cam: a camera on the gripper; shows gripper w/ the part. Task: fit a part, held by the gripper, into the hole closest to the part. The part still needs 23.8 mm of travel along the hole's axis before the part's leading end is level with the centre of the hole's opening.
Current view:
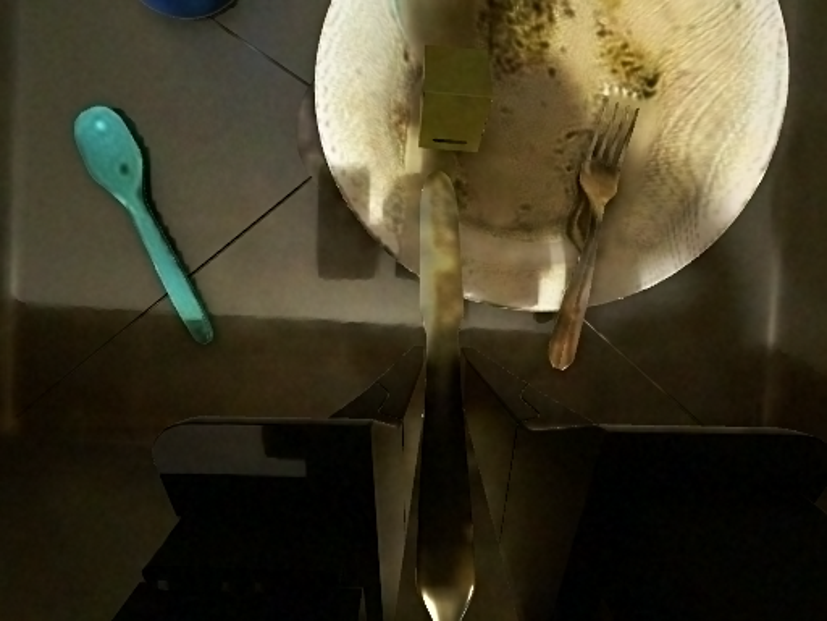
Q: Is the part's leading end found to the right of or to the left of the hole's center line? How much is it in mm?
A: Left, 6 mm
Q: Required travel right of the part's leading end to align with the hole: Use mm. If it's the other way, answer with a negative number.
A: +6
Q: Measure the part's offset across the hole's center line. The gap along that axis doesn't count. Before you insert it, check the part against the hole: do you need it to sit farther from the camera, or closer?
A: Farther
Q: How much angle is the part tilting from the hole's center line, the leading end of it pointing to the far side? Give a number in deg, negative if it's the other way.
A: 0
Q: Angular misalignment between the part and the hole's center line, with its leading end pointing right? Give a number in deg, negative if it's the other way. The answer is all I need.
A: 0
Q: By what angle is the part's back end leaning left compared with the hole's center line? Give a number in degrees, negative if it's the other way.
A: 0
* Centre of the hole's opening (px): (449, 141)
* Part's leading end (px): (438, 171)
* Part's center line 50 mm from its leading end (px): (439, 253)
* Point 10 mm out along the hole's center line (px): (450, 154)
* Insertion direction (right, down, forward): [0.03, -0.91, 0.41]
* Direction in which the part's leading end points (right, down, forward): [0.03, -0.91, 0.41]
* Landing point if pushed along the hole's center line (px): (438, 139)
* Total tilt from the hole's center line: 0°
